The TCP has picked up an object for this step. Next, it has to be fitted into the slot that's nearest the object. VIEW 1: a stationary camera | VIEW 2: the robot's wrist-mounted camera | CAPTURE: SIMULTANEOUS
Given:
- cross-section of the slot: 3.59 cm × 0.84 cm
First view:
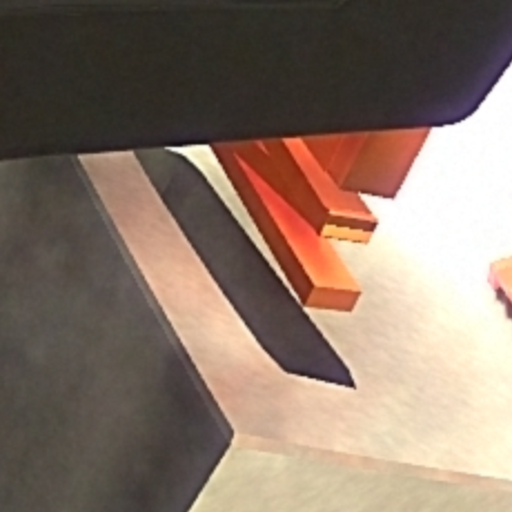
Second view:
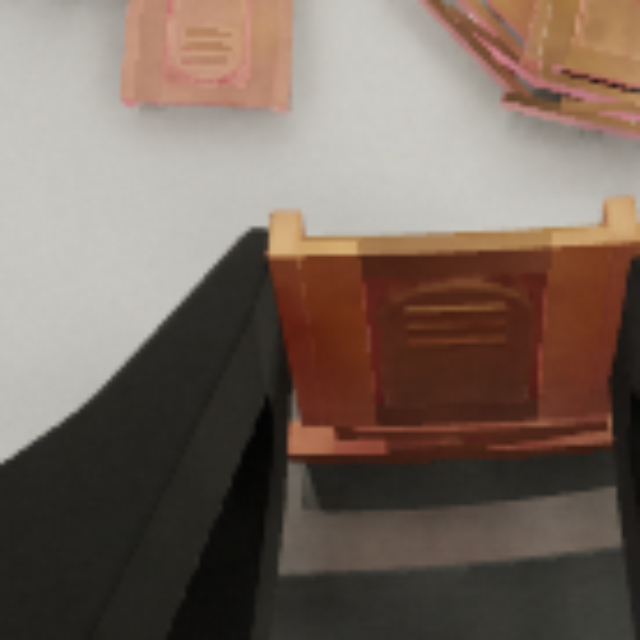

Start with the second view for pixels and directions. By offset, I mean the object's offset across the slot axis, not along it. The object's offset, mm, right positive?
-1.7 mm
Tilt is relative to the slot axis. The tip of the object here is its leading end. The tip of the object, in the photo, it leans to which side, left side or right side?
left
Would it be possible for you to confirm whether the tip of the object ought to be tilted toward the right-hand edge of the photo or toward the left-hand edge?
It ought to be tilted toward the right-hand edge.
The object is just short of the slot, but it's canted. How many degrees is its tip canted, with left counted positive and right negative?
+4°
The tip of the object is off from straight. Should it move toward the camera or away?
toward
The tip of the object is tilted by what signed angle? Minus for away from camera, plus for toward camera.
-10°
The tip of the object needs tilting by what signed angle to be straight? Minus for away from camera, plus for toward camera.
+10°
